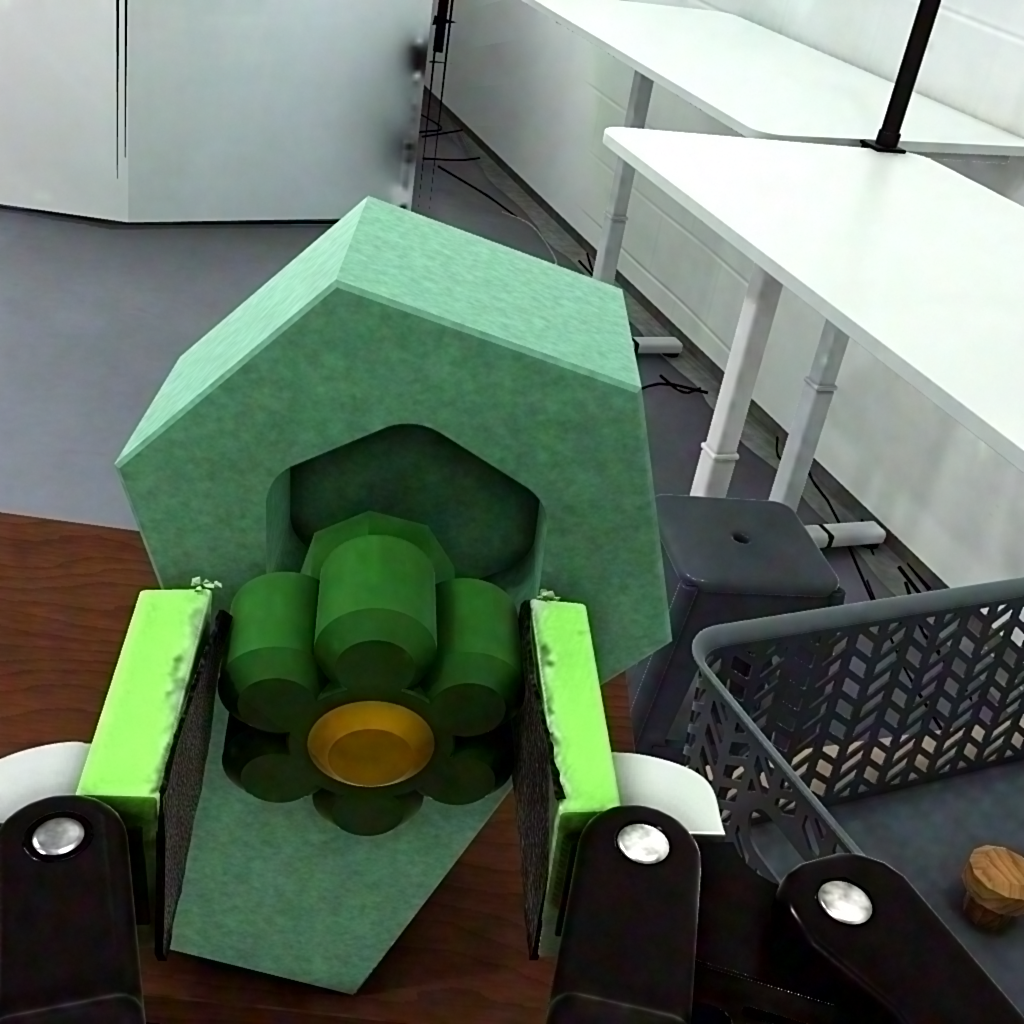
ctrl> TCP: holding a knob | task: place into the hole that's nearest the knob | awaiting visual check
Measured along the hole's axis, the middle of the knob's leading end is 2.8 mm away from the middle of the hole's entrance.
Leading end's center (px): (376, 570)
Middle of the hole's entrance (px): (404, 558)
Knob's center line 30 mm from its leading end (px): (371, 732)
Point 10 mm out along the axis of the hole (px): (398, 598)
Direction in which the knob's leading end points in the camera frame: [-0.07, -0.61, 0.79]
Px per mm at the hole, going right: 7.1
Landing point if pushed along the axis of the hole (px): (378, 559)

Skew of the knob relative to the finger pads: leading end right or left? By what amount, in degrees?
0 degrees

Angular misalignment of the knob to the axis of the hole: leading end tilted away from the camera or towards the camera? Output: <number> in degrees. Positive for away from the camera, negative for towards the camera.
-6

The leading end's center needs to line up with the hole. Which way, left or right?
Right

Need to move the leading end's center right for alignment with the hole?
Yes

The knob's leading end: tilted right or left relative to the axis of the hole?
Left

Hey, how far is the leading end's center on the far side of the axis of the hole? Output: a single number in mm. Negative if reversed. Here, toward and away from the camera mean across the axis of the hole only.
1
